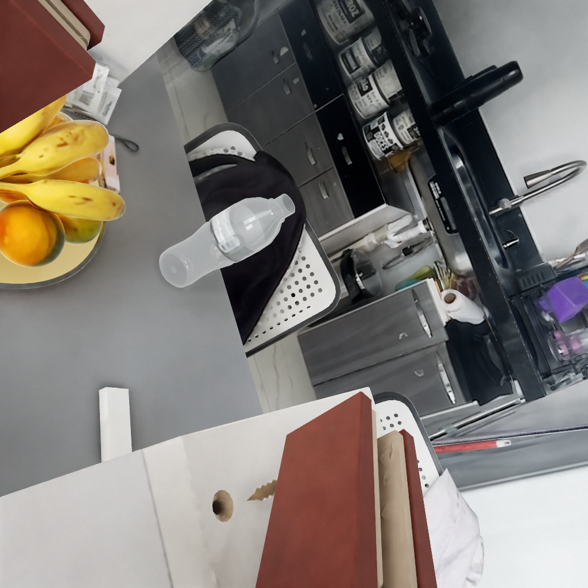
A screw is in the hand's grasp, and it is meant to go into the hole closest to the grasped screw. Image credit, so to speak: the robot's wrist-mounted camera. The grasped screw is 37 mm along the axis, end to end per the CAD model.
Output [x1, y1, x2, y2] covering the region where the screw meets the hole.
[190, 450, 290, 550]
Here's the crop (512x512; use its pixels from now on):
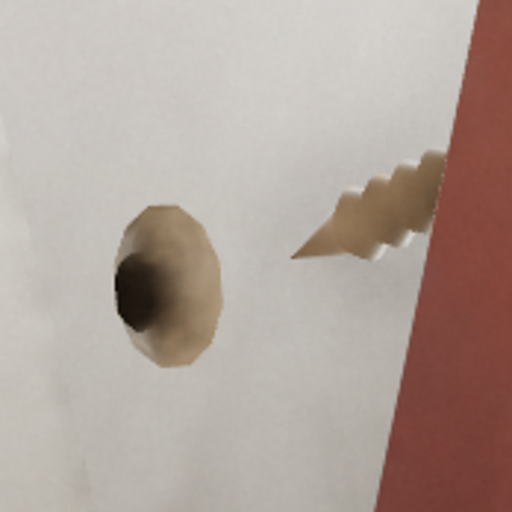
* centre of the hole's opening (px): [169, 285]
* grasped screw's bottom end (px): [290, 258]
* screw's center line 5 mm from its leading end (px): [364, 222]
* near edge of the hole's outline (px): [123, 295]
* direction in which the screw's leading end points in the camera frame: [-0.76, 0.51, 0.40]
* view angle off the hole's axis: 46.6°
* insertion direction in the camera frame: [-0.79, 0.37, 0.49]
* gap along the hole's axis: 6 mm
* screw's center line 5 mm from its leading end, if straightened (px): [367, 240]
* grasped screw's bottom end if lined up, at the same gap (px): [254, 265]
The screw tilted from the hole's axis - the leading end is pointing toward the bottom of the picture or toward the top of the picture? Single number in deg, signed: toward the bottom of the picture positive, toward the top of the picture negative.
9.7
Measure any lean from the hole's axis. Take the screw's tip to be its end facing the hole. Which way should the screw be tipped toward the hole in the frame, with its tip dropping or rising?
rising
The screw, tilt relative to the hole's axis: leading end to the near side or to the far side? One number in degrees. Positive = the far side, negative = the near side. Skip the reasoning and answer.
-1.6
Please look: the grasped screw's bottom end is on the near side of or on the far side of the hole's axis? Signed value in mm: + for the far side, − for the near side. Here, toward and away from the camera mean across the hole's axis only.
3
